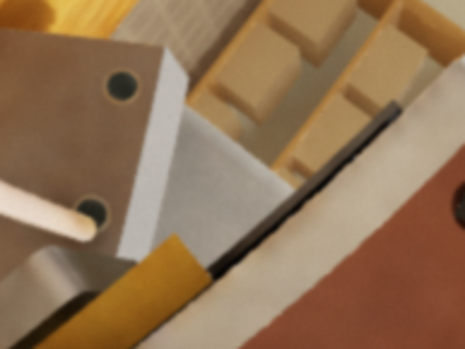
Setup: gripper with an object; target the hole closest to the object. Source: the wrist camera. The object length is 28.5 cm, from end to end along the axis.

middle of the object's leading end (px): (84, 228)
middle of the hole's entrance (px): (91, 214)
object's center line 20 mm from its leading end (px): (57, 219)
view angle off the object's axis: 27.5 deg
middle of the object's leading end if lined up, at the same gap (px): (88, 213)
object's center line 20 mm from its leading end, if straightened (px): (63, 222)

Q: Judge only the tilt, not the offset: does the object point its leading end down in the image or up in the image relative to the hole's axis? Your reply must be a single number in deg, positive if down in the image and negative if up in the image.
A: 1.3

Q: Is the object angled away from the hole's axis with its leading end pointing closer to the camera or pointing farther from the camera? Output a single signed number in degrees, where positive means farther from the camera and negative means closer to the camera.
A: -6.4

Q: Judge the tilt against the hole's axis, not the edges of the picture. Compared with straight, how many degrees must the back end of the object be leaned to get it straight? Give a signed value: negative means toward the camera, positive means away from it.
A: -6.4°
